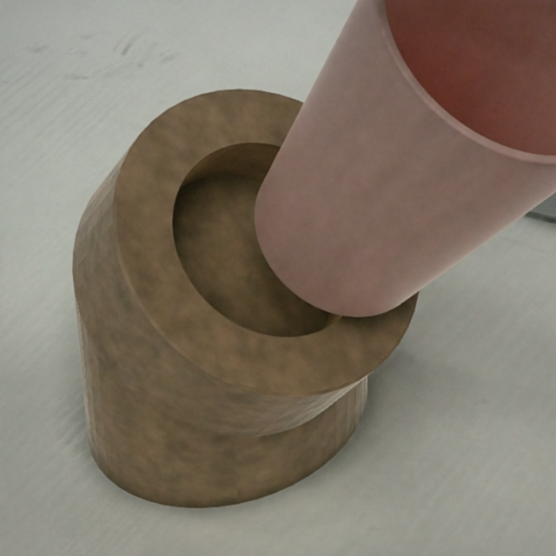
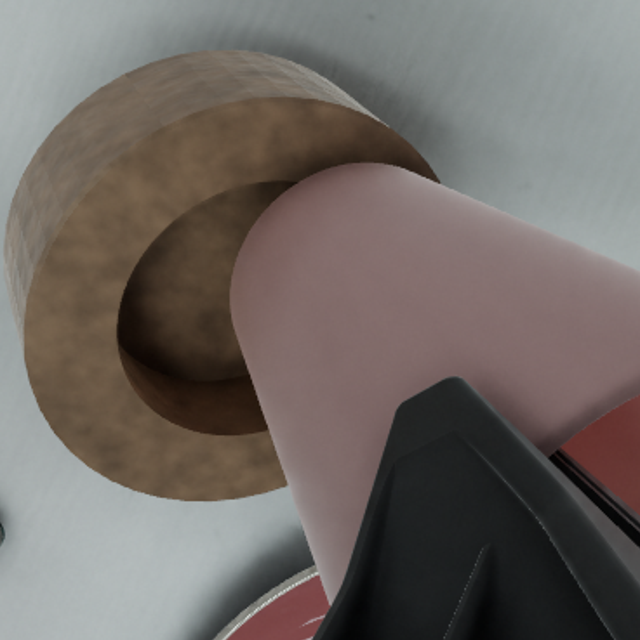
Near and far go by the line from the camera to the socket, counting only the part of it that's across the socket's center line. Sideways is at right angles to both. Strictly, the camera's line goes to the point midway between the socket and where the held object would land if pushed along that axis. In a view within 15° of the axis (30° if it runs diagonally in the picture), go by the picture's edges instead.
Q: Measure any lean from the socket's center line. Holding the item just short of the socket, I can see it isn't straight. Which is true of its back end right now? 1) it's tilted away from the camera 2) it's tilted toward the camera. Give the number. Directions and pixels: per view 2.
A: 2

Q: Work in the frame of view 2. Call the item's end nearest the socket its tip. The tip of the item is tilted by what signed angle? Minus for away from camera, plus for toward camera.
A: -4°

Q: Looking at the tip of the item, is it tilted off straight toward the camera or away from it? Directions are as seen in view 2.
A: Away

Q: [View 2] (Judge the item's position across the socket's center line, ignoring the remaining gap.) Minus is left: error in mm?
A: 21.8 mm
